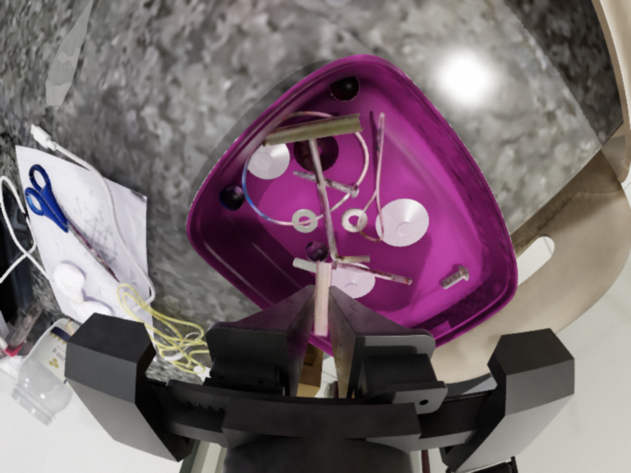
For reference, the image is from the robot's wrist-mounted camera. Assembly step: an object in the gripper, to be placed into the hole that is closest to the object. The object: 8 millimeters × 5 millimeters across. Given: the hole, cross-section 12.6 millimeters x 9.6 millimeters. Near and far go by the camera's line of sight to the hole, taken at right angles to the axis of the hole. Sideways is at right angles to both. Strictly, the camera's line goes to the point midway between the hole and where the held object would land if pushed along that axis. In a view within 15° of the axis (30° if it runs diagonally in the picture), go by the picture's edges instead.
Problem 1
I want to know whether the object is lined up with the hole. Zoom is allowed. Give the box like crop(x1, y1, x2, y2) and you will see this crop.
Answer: crop(270, 270, 370, 370)
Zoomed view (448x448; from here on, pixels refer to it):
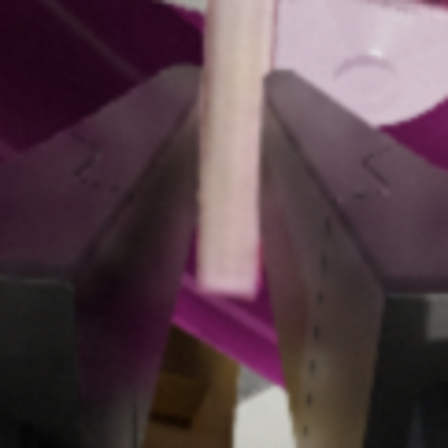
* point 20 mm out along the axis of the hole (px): (207, 329)
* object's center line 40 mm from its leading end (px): (241, 7)
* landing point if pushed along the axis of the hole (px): (165, 409)
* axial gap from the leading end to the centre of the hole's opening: 3.3 cm
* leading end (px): (228, 288)
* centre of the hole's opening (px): (170, 399)
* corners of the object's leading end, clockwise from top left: (205, 275), (262, 284), (253, 302), (194, 292)

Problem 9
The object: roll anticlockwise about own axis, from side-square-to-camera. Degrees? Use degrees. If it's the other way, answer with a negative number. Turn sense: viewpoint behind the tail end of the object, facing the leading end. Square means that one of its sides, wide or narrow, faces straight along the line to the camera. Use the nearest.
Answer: -13.5
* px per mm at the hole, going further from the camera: 5.3

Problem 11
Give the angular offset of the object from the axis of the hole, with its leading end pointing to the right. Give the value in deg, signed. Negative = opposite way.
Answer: 20.4

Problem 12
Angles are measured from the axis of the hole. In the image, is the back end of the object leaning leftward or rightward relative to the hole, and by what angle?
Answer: Leftward, 20.4°

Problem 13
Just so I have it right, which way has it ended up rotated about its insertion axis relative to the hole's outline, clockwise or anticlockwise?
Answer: Clockwise

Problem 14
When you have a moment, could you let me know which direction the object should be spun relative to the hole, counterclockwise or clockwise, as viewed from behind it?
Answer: Counterclockwise
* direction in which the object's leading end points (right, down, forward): [-0.03, 0.98, 0.19]

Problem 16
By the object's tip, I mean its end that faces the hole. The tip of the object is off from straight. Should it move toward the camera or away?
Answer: away

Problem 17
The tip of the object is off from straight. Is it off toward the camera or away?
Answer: toward
